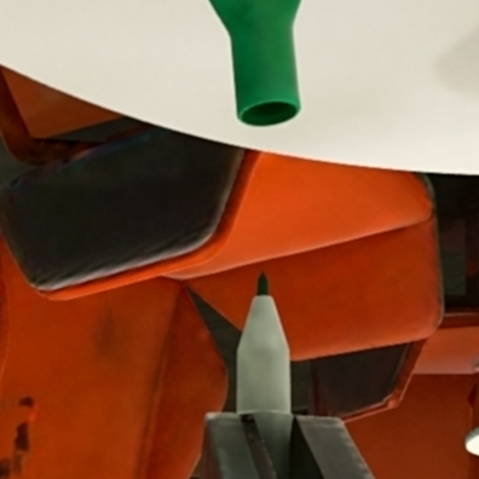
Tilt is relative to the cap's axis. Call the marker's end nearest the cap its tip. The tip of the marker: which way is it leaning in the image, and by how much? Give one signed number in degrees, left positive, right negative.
-4°

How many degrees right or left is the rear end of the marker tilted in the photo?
4° left.

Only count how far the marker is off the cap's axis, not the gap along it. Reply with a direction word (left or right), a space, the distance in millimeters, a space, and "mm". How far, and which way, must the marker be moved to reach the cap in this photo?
right 3 mm

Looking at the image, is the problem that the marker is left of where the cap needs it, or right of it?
It's left of it.

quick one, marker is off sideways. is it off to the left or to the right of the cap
to the left
